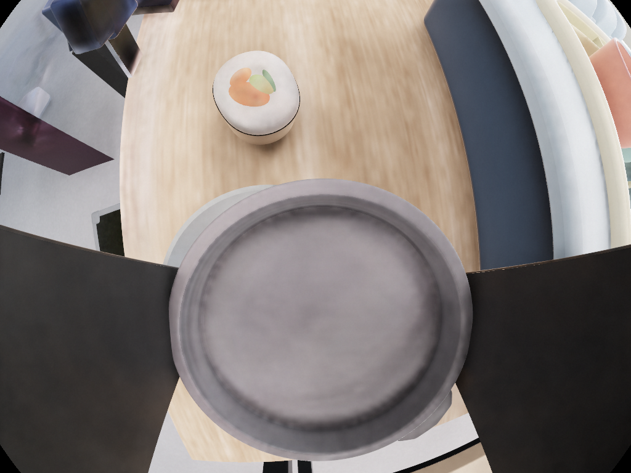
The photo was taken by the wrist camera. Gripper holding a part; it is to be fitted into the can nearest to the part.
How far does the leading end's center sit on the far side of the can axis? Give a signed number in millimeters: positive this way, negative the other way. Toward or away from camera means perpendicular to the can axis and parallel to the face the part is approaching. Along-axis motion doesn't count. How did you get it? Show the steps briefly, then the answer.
Leading end at (322, 332), can at (269, 308)
Gap along the axis ≈ 8.1 mm
Pushed straight in, it lands at (318, 321)
Its miss has a component of 13.3 px away from the camera
Scale that way ≈ 3.62 px/mm
Offset = 13.3 / 3.62 = 3.7 mm
Answer: 3.7

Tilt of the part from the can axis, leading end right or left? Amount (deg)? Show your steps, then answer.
Leading end at (322, 332)
10 mm back along its center line: (324, 350)
If it were straight, that would be at (327, 350)
The difference has a component of 2.7 px left
At about 5.07 px/mm, that's 2.7 / 5.07 = 0.5 mm
Its rear end leans asin(0.5 / 10) = 3° that way, so its leading end points right
Answer: right, 3°

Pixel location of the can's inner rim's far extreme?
(273, 403)

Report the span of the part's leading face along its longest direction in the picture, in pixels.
239 px

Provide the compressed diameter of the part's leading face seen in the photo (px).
222 px

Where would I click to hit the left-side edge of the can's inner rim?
(163, 302)

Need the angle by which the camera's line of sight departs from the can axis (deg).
17°

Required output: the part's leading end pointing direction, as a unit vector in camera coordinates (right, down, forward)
[-0.03, -0.01, 1.00]

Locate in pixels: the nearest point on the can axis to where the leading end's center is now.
(266, 318)
